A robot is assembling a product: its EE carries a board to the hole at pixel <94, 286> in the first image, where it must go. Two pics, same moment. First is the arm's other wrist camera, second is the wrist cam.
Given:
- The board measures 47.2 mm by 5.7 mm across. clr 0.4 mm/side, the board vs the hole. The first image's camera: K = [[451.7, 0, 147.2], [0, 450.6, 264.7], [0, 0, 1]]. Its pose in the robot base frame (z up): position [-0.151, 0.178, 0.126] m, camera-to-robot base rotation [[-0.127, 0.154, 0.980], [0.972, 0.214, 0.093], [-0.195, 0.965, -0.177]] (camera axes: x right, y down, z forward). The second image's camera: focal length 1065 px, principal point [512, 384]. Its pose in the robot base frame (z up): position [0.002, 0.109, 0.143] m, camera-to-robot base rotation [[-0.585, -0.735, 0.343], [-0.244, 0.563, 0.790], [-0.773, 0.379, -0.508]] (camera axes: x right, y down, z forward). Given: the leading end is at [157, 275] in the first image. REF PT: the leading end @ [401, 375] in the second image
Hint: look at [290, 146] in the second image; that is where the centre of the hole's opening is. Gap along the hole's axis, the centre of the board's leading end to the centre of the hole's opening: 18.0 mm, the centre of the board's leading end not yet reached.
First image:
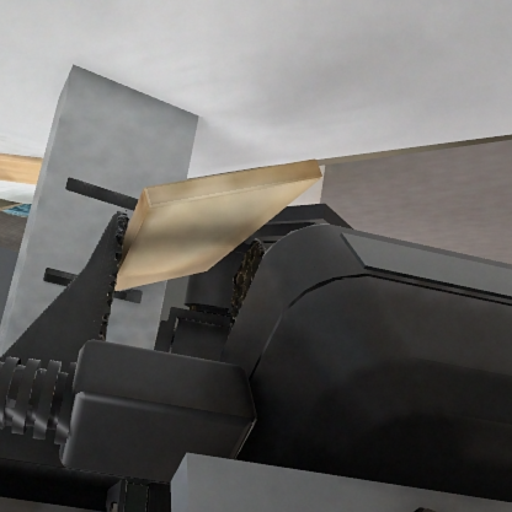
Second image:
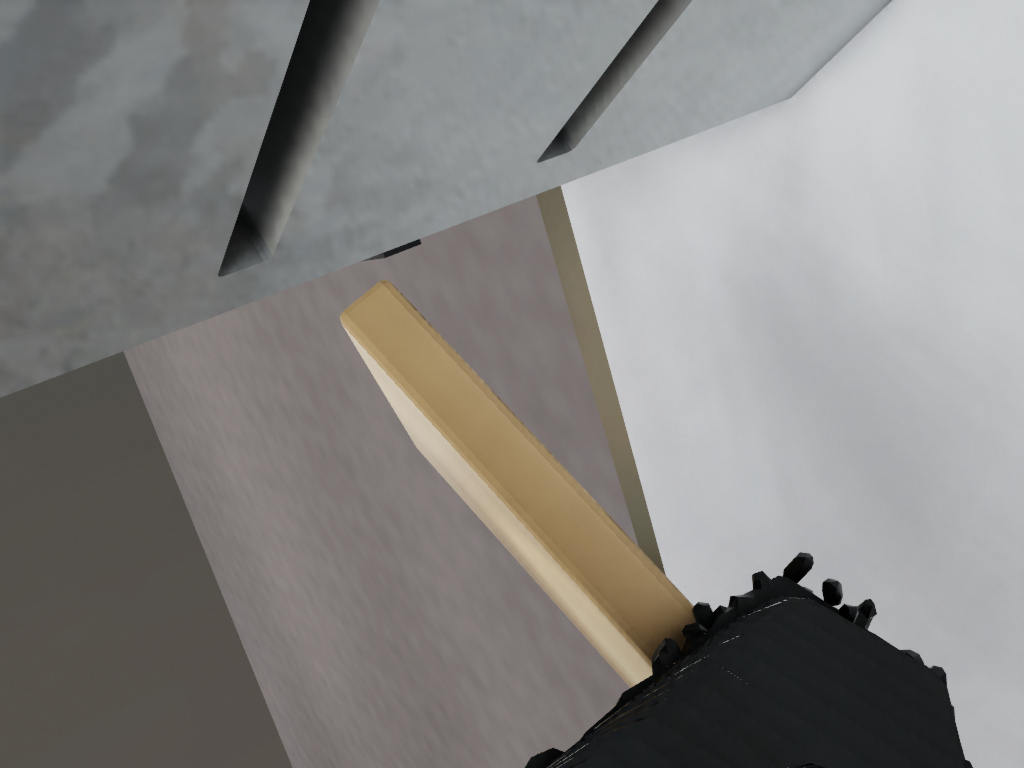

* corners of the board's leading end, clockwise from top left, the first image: [105, 280], [204, 259], [207, 271], [108, 292]
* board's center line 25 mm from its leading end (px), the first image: [170, 261]
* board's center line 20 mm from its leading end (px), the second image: [524, 510]
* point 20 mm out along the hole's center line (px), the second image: [402, 339]
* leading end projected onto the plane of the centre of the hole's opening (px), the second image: [322, 236]
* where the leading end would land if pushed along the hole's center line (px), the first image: [143, 278]
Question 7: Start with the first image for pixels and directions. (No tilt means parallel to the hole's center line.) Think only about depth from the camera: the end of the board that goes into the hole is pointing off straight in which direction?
Away from the camera
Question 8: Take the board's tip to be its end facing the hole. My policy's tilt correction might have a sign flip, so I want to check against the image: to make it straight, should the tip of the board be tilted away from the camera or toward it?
The tip should be tilted toward the camera.
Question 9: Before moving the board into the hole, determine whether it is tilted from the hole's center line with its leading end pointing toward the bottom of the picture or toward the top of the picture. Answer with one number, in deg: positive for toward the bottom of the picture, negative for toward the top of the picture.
11
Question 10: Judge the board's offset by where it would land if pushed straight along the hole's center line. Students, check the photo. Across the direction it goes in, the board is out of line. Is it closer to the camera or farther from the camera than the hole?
Farther
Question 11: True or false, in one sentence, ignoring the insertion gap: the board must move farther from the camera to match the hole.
False, it must not move farther from the camera.
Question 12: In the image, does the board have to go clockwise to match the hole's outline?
Yes.
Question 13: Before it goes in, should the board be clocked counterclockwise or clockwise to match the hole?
clockwise
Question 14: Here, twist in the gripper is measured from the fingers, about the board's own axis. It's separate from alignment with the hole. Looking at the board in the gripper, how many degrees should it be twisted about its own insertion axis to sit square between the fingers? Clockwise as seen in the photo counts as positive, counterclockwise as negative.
24°
